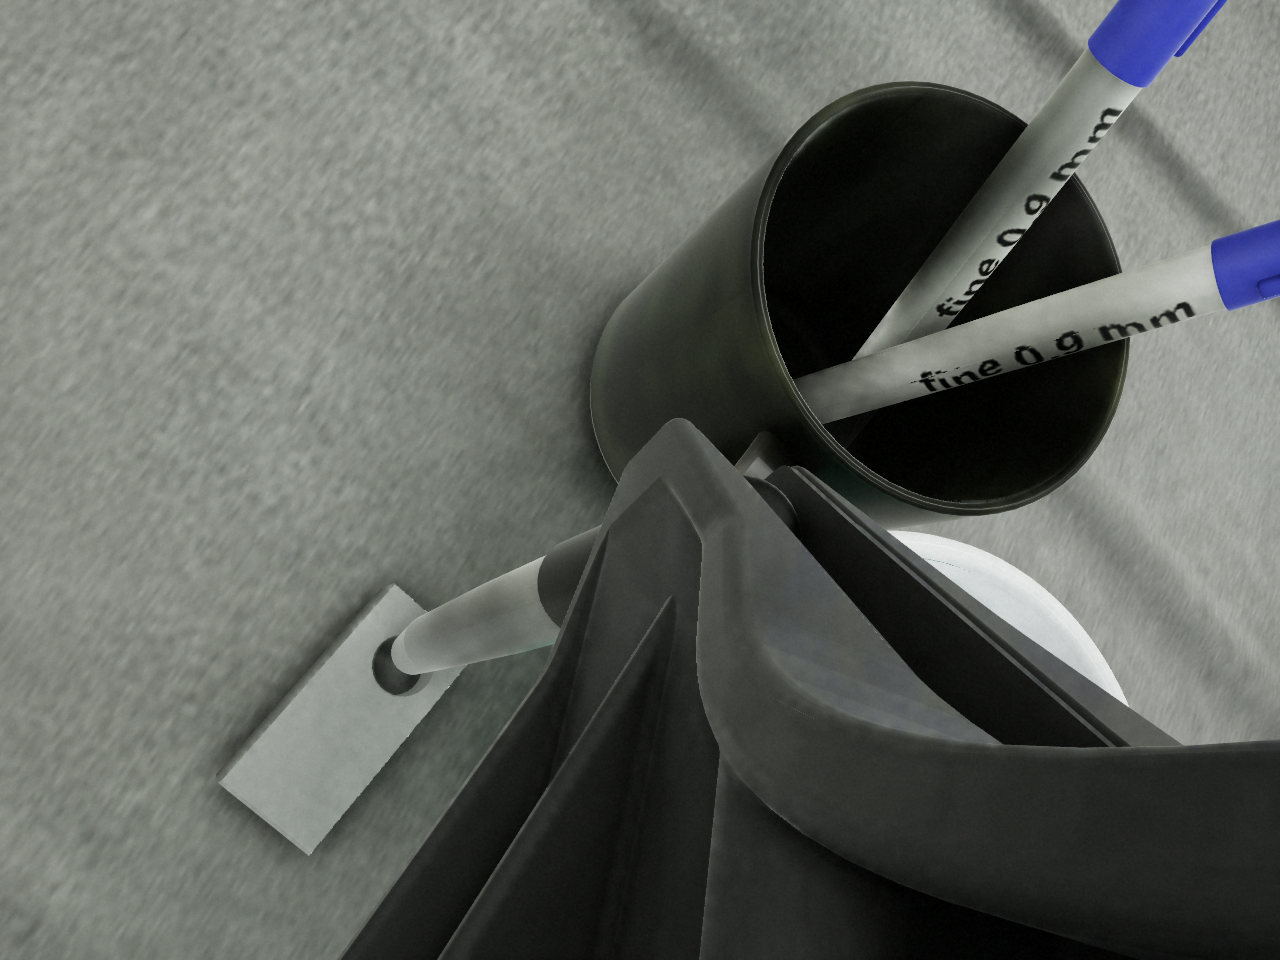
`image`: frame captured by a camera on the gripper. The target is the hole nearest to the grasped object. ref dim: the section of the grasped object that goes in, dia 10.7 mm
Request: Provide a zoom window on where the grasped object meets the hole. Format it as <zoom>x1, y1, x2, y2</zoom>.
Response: <zoom>350, 590, 500, 740</zoom>
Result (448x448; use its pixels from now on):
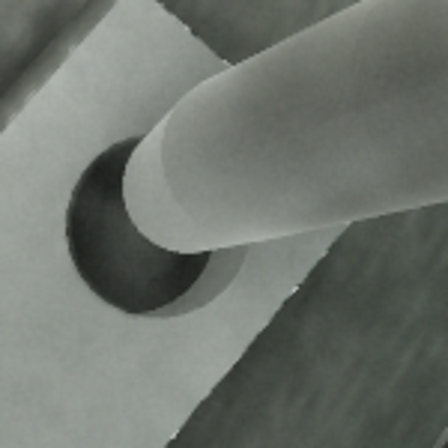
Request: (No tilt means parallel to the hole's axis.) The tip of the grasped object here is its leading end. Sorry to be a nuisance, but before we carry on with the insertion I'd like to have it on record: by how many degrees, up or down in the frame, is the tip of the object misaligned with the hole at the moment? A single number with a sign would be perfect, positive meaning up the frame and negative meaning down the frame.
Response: -6°
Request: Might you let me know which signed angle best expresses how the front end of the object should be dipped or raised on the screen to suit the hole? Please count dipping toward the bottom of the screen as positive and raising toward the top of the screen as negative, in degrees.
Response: -6°
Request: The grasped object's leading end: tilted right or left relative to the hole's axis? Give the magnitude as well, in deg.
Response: Left, 2°
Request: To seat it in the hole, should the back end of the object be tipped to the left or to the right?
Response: left
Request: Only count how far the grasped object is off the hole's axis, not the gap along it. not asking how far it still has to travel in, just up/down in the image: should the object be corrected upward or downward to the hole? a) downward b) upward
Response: a
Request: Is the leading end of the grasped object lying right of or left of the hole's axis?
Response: Right
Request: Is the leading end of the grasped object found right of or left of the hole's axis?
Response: Right
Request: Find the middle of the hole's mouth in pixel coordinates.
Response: (159, 225)
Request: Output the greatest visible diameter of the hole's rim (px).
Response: 186 px
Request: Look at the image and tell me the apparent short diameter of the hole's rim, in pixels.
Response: 183 px
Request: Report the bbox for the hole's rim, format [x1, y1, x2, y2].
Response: [66, 133, 250, 317]
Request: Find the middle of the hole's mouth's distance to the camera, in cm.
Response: 26.2 cm
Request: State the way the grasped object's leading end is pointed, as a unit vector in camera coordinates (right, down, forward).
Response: [-0.40, 0.25, 0.88]
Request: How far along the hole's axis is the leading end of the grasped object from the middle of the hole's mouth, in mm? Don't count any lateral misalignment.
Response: Unclear when looking along the axis: roughly 0 to 23 mm. A side view would help.
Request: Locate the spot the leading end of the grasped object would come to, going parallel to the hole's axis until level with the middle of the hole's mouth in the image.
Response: (175, 191)
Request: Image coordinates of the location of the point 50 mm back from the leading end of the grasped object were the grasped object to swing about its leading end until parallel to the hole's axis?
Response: (331, 180)
